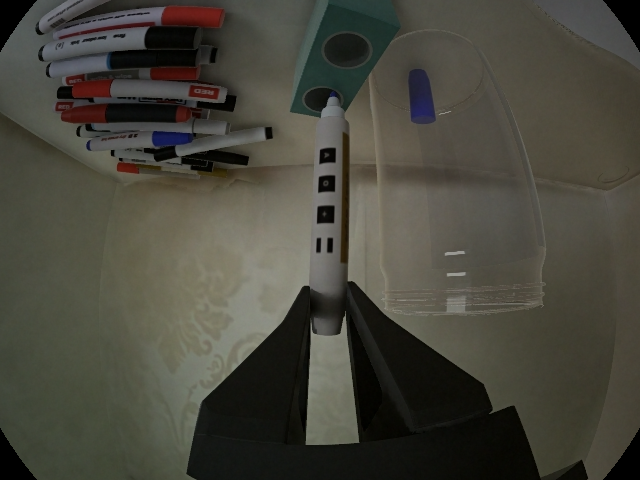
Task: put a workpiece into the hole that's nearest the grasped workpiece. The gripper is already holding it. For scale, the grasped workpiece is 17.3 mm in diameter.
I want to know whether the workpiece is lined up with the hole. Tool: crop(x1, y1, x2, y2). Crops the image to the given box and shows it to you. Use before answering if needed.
crop(280, 70, 420, 210)
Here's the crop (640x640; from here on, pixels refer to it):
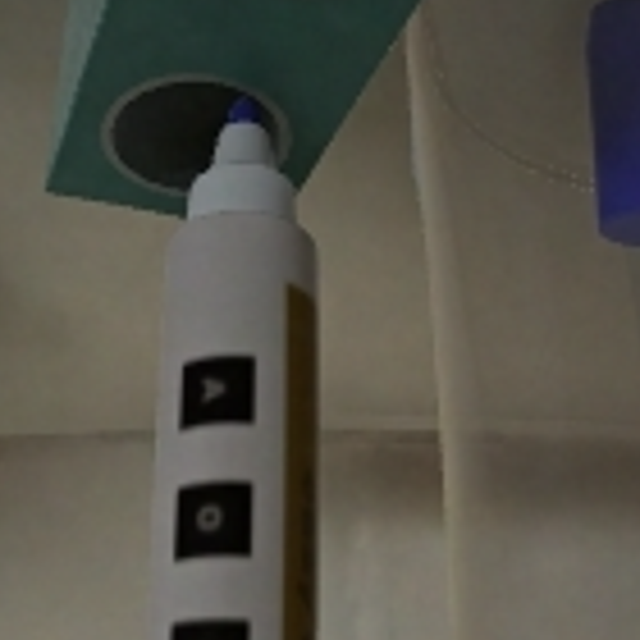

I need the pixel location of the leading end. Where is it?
[244, 100]

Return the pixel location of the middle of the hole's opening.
[195, 138]

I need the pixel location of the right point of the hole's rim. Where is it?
[280, 141]

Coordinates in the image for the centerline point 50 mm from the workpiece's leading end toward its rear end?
[237, 460]

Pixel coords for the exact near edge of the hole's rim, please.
[195, 80]

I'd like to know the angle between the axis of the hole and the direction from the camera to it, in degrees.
47°

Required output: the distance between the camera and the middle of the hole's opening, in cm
15.8 cm

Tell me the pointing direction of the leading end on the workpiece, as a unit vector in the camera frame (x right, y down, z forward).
[0.04, -0.99, 0.14]

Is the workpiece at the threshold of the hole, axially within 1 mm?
yes

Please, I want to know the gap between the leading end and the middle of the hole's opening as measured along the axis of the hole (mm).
0.4 mm

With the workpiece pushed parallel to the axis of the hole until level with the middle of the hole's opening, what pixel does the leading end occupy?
[244, 98]

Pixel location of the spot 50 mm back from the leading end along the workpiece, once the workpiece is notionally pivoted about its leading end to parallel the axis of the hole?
[242, 446]

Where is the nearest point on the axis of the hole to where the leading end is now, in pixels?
[195, 140]

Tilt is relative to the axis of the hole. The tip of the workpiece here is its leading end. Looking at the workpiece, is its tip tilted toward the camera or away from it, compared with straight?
toward

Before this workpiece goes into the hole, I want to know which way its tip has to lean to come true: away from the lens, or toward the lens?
Away from the lens

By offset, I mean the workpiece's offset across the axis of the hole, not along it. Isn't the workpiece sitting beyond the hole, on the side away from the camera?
No

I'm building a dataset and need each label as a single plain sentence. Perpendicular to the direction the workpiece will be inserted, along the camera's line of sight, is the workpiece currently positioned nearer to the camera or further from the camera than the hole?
It is positioned nearer to the camera.

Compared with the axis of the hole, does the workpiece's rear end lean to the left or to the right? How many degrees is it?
left, 1°

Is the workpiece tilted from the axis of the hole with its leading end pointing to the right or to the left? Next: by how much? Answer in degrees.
right, 1°
